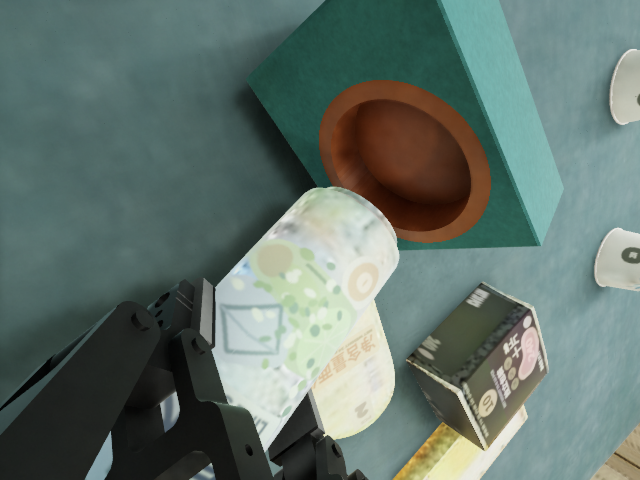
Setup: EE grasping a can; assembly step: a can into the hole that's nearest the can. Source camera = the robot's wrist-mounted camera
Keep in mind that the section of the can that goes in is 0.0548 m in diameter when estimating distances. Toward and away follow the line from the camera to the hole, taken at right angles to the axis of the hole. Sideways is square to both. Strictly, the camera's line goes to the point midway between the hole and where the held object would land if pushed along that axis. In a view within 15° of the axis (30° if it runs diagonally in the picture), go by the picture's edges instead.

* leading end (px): (357, 221)
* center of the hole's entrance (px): (393, 173)
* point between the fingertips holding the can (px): (239, 343)
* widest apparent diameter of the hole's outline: 154 px
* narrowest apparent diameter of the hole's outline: 115 px
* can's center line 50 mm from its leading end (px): (290, 302)
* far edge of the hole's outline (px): (363, 209)
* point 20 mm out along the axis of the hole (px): (368, 203)
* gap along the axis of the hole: 5.4 mm
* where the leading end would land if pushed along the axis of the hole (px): (363, 214)
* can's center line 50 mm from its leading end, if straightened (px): (293, 298)
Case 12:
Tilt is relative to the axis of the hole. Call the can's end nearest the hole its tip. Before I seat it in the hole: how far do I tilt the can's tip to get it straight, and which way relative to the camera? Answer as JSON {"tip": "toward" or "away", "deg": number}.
{"tip": "away", "deg": 9}
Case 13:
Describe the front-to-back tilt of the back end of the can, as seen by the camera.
Leaning away from the camera
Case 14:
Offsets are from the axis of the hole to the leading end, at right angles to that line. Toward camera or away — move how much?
33.1 mm toward the camera.
